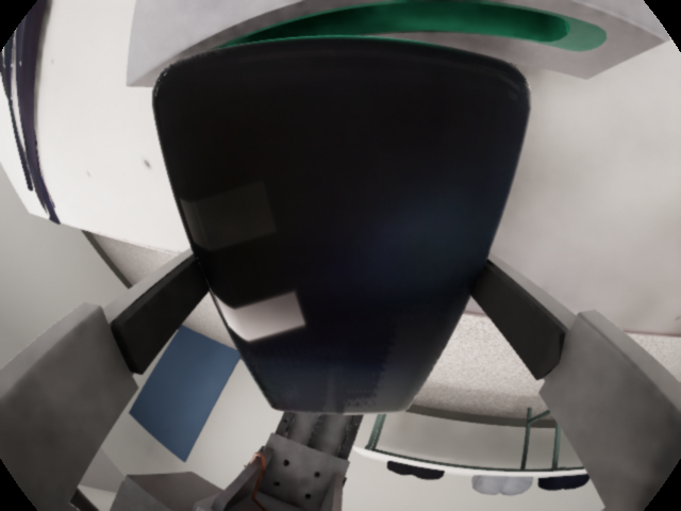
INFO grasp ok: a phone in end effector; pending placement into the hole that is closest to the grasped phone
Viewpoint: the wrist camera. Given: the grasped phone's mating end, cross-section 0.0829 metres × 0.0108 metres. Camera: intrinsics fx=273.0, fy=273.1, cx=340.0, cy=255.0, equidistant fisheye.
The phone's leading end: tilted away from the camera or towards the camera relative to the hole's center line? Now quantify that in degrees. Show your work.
If it were straight, the phone would be seen about 66° from end-on
It's seen about 83° from end-on
Its rear end leans 83 - 66 = 17° away from the camera, so its leading end points towards the camera
Final answer: towards, 17°
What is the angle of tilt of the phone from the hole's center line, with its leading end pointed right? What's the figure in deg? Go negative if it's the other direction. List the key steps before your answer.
Leading end at (341, 35)
50 mm back along its center line: (340, 247)
If it were straight, that would be at (344, 281)
The difference has a component of 3.7 px left
At about 4.25 px/mm, that's 3.7 / 4.25 = 0.9 mm
Its rear end leans asin(0.9 / 50) = 1° that way, so its leading end points right
Final answer: 1
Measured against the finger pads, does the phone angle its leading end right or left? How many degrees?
left, 1°
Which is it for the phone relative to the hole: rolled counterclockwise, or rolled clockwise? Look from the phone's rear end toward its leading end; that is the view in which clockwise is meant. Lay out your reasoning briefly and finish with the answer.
Across its leading end, its midline runs from (167, 61) to (516, 63)
Matched to the hole, that would run from (204, 57) to (545, 65)
So it's rolled about 21° clockwise
Final answer: clockwise
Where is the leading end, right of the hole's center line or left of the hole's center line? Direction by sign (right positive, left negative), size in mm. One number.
0.6
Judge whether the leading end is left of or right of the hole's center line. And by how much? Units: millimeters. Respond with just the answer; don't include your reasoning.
right, 0.6 mm
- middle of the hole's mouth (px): (338, 25)
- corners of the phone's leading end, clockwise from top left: (156, 62), (178, 60), (506, 62), (527, 65)
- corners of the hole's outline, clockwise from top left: (173, 70), (579, 22), (556, 45), (206, 74)
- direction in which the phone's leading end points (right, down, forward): [0.01, -0.78, -0.63]
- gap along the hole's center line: 2.1 mm
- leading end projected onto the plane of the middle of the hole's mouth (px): (341, 26)
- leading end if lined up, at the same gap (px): (338, 34)
